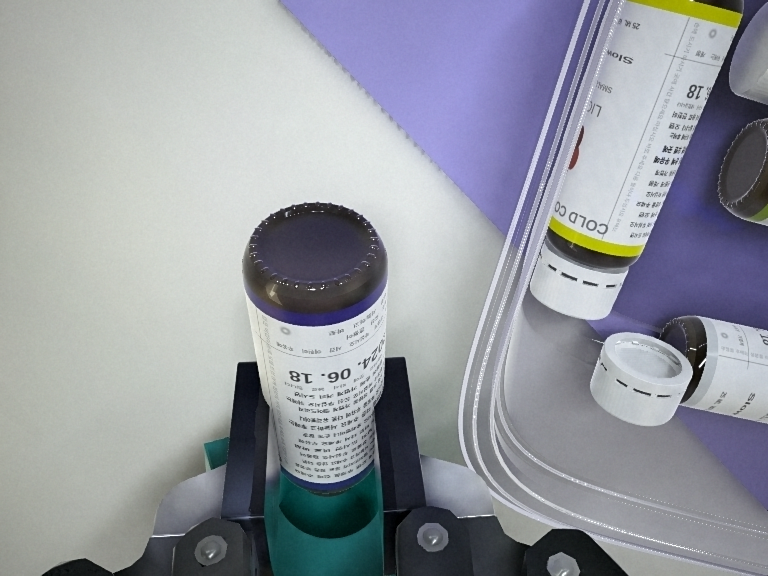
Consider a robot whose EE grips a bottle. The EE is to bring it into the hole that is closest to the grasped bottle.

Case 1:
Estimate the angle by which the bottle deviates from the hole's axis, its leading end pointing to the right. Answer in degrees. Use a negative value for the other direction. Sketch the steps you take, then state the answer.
Leading end at (328, 464)
50 mm back along its center line: (319, 323)
If it were straight, that would be at (351, 326)
The difference has a component of 32.2 px to the left
At about 5.51 px/mm, that's 32.2 / 5.51 = 5.8 mm
Its rear end leans asin(5.8 / 50) = 7° that way, so its leading end points to the right
Answer: +7
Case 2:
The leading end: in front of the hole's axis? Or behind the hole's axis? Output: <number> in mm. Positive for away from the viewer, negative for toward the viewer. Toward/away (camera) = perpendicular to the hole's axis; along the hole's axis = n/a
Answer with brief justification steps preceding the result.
Leading end at (328, 464), hole at (329, 486)
Gap along the axis ≈ 5.3 mm
Pushed straight in, it lands at (326, 476)
Its miss has a component of 9.3 px away from the viewer
Scale that way ≈ 3.85 px/mm
Offset = 9.3 / 3.85 = 2.4 mm
Answer: +2.4
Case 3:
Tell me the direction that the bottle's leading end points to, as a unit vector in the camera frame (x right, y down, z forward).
[-0.02, 0.69, 0.72]
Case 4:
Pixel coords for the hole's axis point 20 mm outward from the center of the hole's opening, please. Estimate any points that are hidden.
(337, 441)
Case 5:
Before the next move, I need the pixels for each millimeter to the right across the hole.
4.2
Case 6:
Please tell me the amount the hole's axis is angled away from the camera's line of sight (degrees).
28
